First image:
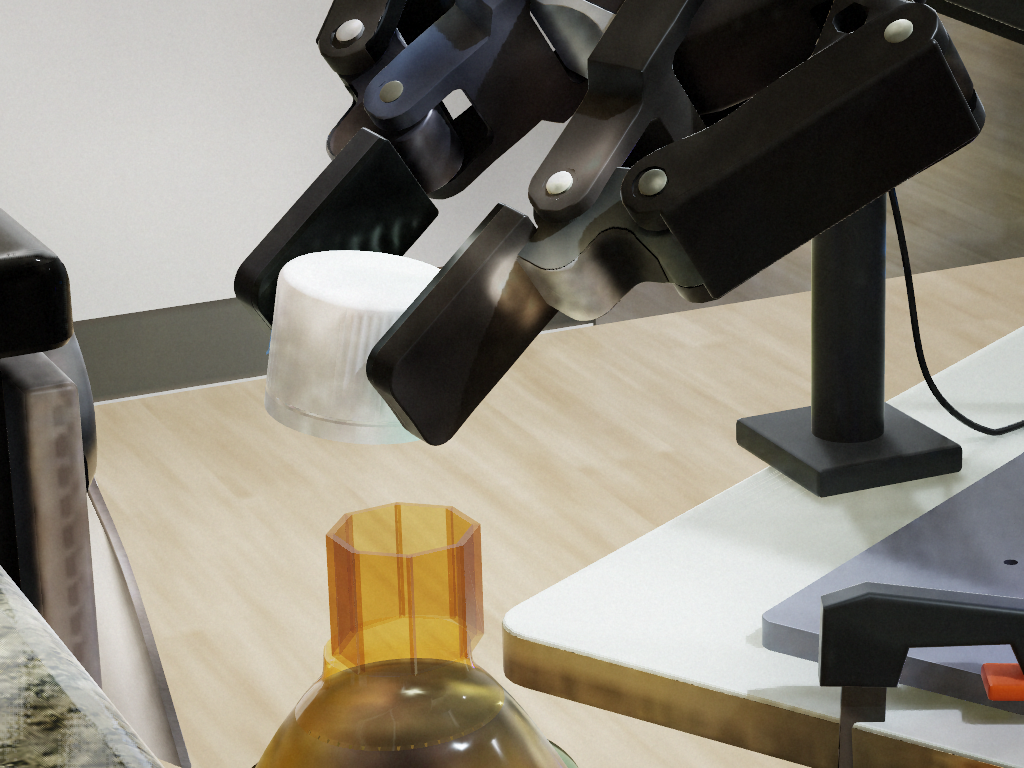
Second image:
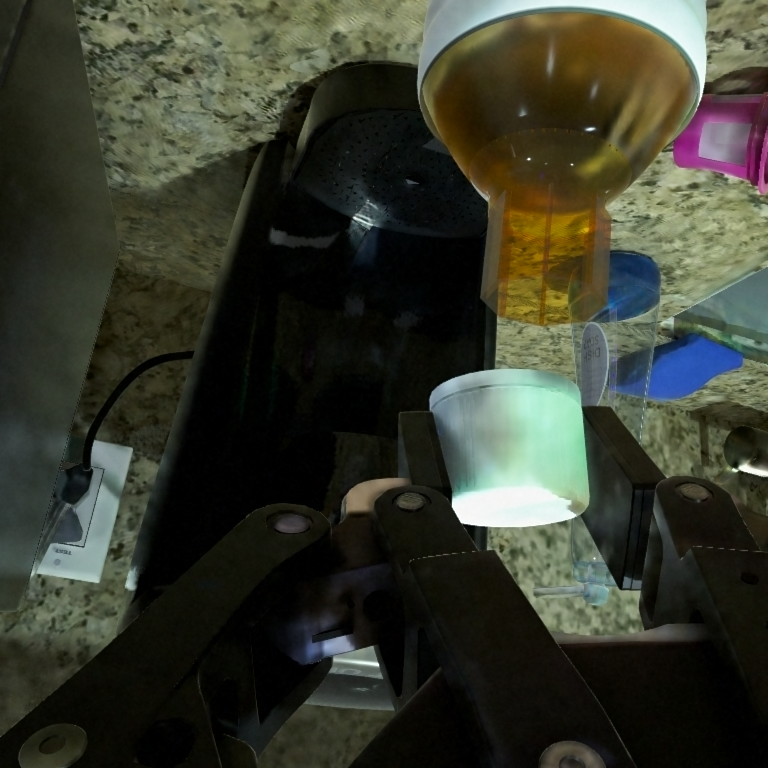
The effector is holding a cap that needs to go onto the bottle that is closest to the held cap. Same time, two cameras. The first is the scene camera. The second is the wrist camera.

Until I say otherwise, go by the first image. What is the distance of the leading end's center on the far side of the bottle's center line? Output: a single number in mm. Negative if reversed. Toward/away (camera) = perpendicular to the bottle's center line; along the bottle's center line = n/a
+2
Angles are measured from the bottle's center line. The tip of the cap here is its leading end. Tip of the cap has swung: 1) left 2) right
1
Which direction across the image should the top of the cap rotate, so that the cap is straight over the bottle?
Left
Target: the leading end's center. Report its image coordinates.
(356, 411)
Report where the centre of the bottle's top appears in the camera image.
(403, 529)
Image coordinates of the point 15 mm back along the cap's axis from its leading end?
(363, 329)
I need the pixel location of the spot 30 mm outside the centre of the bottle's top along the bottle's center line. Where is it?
(395, 365)
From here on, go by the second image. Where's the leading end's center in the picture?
(503, 397)
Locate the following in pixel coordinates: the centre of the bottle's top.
(542, 301)
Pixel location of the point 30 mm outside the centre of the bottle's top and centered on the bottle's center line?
(532, 435)
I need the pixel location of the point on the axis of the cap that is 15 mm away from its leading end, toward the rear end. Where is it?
(506, 465)
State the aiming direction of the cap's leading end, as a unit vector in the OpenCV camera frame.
[0.02, -0.92, 0.39]
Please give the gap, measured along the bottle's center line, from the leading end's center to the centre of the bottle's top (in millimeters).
21
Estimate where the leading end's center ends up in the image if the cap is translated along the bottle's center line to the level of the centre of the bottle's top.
(511, 306)
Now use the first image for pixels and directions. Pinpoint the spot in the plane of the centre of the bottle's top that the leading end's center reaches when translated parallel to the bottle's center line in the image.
(361, 527)
